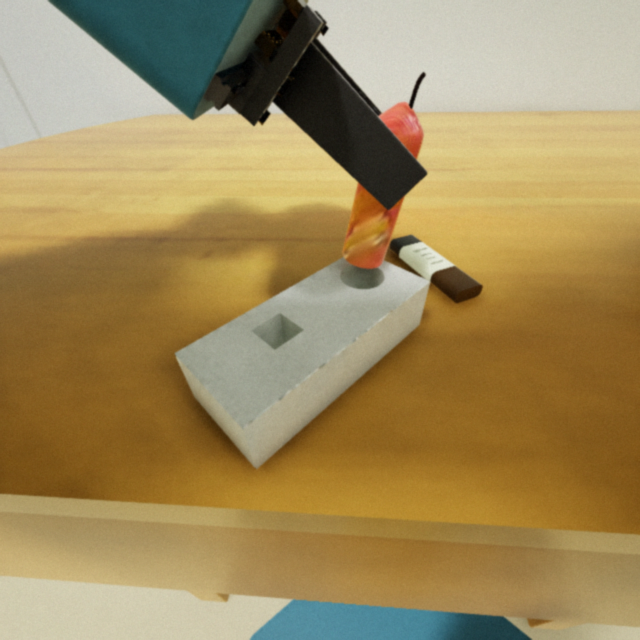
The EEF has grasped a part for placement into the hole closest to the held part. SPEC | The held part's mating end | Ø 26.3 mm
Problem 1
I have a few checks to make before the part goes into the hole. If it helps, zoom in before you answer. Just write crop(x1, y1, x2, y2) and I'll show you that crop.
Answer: crop(210, 30, 530, 350)
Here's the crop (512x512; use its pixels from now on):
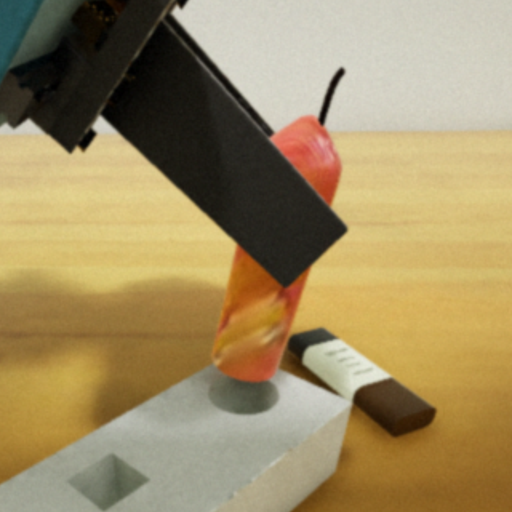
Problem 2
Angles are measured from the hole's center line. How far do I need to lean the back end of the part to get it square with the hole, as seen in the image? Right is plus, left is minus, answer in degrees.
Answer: -10°
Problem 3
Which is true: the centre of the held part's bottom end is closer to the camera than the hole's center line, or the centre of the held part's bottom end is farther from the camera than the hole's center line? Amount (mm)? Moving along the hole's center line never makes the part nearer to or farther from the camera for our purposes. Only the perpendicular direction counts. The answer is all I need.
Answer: Farther, 11.9 mm
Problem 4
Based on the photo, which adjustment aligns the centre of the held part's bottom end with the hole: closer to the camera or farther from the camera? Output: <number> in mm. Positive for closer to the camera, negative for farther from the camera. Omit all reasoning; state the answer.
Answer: 11.9
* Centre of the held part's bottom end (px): x=244, y=362
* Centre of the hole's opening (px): x=243, y=393
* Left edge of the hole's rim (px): x=207, y=391
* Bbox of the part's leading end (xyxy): [211, 345, 277, 382]
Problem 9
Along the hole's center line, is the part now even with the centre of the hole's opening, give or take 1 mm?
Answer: No
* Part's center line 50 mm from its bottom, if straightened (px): x=255, y=228
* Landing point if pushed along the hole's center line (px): x=243, y=376
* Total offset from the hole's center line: 11.9 mm
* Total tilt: 10 deg
